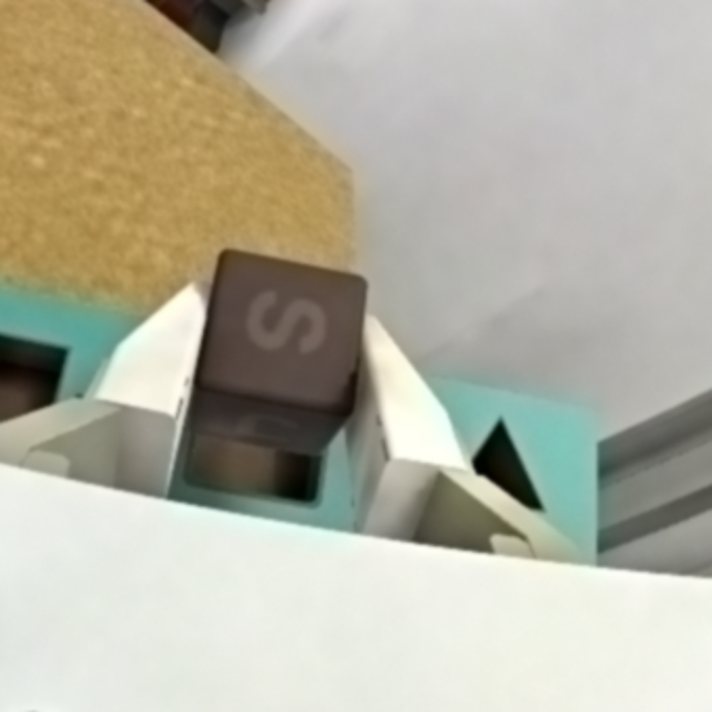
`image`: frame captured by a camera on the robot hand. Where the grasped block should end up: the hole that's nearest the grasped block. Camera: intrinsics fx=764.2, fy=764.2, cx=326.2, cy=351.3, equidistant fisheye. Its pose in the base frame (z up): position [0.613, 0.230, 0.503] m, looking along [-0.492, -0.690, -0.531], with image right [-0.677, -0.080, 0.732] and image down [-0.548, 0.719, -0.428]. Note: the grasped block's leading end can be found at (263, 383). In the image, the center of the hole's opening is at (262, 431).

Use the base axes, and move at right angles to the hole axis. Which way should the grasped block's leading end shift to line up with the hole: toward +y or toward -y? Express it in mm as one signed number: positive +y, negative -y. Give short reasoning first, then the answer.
Move to the right ≈ 4.0 mm, along [-0.86, 0.16, 0.49]
Move further from the camera ≈ -1.8 mm, along [0.02, -0.94, 0.35]
y: 4.0 × 0.16 + -1.8 × -0.94 = 2.3 mm
=> +2.3
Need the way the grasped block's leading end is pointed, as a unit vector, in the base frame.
[-0.51, -0.32, -0.80]
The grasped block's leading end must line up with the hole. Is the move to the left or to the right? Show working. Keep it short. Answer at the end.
Leading end at (263, 383), hole at (262, 431)
Gap along the axis ≈ 26.6 mm
Pushed straight in, it lands at (250, 420)
Its miss has a component of 15.0 px to the left
Scale that way ≈ 3.77 px/mm
Offset = 15.0 / 3.77 = 4.0 mm
=> Right
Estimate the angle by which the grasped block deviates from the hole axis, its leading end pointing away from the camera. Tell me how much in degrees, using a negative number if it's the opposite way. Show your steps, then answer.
If it were straight, the grasped block would be seen about 23° from end-on
It's seen about 22° from end-on
Its tail end leans 23 - 22 = 1° nearer to the camera, so its leading end points further from the camera
=> +1
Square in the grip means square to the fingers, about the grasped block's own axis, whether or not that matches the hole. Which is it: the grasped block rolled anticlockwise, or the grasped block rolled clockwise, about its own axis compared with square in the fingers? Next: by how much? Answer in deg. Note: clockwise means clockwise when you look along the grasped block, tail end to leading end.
Anticlockwise, 1°
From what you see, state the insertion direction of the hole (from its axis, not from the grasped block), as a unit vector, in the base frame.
[-0.52, -0.31, -0.80]
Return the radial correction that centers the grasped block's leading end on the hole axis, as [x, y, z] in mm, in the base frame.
[-3.5, 2.3, 1.3]
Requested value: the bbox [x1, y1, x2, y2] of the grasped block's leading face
[185, 311, 336, 459]
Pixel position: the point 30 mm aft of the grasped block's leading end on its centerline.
(284, 329)
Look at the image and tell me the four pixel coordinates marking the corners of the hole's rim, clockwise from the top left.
(211, 361), (331, 386), (315, 503), (187, 480)
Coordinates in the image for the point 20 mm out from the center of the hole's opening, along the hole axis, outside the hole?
(273, 406)
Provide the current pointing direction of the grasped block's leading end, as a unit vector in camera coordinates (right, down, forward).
[-0.21, 0.39, 0.89]
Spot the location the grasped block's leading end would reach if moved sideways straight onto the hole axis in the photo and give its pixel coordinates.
(277, 396)
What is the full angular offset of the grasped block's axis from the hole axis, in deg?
1°
